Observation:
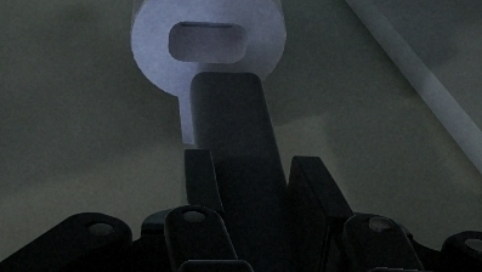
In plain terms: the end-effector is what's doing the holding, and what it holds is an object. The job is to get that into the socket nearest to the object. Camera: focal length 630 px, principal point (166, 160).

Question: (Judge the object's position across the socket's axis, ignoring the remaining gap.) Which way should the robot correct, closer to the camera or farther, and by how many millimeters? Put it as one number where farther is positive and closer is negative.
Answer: -11.0 mm
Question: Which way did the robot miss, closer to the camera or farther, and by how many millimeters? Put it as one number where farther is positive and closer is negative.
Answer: +11.0 mm
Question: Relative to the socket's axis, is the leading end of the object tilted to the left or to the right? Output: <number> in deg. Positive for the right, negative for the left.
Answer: -4
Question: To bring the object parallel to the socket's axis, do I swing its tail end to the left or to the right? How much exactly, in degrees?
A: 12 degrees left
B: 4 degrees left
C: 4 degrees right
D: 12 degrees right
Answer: B
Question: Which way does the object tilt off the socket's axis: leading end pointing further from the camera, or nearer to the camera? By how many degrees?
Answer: 1 degree further
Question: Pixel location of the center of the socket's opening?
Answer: (207, 43)
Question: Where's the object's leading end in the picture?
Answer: (224, 82)
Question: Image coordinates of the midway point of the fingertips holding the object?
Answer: (249, 187)
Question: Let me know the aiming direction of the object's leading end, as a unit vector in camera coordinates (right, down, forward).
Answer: [-0.04, -0.70, 0.71]
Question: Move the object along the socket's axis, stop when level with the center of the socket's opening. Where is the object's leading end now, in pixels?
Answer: (223, 68)
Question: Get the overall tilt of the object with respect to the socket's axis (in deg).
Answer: 4
